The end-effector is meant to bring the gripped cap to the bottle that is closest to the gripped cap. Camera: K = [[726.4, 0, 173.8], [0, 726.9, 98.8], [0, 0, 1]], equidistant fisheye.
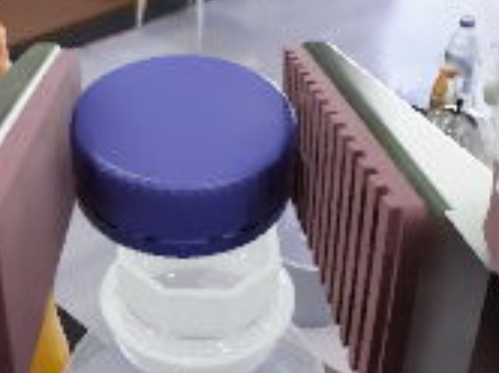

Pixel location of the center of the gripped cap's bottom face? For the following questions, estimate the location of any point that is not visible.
x=182, y=177
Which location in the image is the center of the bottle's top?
x=198, y=241
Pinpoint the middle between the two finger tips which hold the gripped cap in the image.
x=181, y=111
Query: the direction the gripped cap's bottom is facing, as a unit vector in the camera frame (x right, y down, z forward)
[0.01, 0.81, 0.58]
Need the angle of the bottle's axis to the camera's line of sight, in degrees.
51°
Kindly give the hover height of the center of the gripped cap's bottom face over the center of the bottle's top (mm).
11.7 mm
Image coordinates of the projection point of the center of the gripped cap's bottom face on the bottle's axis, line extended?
x=200, y=178
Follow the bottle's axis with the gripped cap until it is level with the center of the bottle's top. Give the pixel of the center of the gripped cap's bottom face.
x=182, y=241
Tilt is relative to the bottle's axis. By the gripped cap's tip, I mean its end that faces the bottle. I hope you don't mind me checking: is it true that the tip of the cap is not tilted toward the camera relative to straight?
Yes
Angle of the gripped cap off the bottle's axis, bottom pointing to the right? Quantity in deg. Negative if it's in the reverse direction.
0
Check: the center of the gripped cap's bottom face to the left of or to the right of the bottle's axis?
left
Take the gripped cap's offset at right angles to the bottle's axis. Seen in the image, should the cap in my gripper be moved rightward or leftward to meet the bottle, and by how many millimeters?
Rightward, 2.5 mm
